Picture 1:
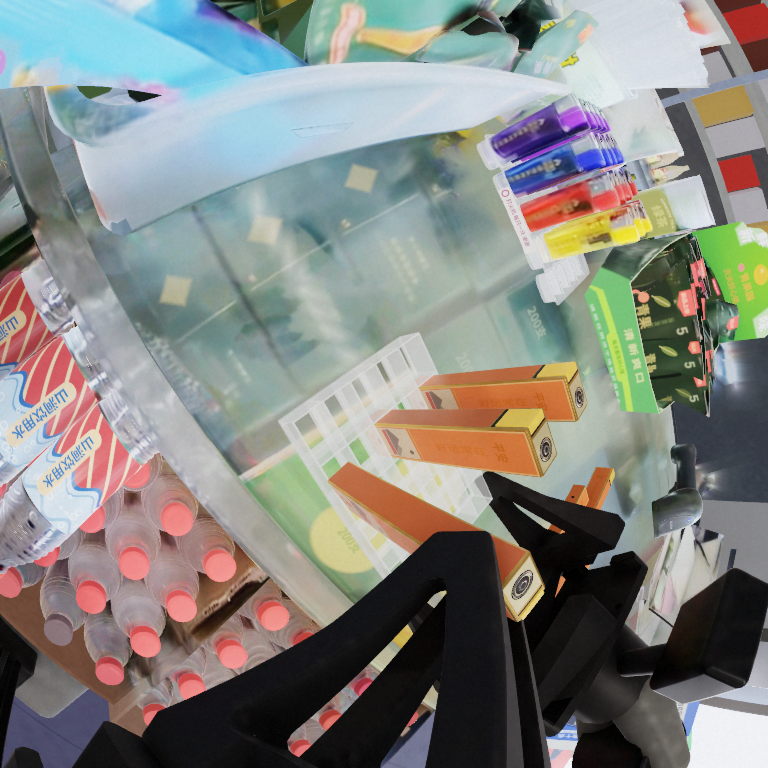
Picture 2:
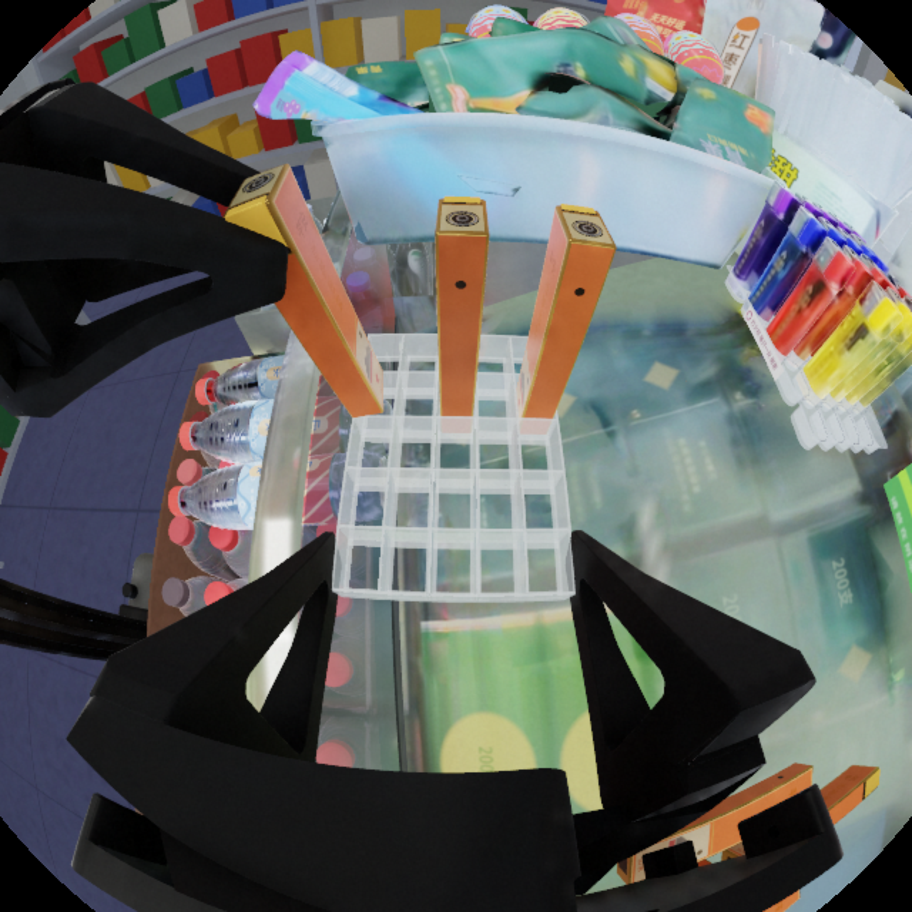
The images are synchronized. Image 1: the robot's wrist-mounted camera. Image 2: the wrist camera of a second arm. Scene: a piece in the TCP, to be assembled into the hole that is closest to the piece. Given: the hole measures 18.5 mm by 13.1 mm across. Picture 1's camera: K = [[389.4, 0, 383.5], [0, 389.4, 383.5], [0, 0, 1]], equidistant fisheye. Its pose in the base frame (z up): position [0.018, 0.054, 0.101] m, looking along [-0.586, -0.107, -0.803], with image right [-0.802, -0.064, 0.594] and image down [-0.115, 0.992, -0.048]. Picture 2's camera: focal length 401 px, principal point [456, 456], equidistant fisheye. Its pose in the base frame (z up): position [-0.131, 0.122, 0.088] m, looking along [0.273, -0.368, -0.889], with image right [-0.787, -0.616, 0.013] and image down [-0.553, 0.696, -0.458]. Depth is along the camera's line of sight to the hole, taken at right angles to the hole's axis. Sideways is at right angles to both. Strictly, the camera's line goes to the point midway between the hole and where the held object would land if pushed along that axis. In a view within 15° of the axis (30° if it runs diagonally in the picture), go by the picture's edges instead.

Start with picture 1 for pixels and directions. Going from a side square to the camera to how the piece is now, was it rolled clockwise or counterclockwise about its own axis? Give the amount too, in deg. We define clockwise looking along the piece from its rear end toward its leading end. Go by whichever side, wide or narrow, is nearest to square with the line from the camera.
16° clockwise
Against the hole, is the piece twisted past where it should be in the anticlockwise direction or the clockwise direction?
anticlockwise
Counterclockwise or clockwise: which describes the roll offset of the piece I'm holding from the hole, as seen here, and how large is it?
Counterclockwise, 7°.
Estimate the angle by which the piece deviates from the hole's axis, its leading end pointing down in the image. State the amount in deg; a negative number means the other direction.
-8
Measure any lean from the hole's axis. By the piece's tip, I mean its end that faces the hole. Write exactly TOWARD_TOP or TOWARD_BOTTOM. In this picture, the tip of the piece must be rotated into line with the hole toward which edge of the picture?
TOWARD_BOTTOM
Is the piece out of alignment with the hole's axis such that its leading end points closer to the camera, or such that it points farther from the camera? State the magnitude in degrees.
1° farther
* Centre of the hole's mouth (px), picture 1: [346, 475]
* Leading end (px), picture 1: [349, 486]
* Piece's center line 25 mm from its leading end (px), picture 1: [386, 509]
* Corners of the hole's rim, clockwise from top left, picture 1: [321, 467], [347, 446], [369, 483], [345, 504]
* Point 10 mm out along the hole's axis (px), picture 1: [360, 480]
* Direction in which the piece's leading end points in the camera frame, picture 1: [-0.53, -0.08, 0.84]
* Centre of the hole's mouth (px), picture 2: [376, 393]
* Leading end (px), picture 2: [368, 394]
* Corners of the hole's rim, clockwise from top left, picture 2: [362, 372], [397, 372], [392, 415], [355, 415]
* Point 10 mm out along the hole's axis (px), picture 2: [372, 375]
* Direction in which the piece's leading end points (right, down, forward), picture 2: [0.11, 0.39, 0.91]
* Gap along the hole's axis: 3 mm
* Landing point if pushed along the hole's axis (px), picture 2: [369, 399]
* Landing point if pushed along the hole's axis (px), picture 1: [345, 485]
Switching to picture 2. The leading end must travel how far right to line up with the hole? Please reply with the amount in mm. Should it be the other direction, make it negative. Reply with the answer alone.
3
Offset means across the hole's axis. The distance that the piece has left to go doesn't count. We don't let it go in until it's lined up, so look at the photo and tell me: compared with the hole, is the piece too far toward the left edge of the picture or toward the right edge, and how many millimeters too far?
Toward the left edge, 3 mm
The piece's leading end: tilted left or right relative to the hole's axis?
Right
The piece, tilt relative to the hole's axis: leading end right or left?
Right
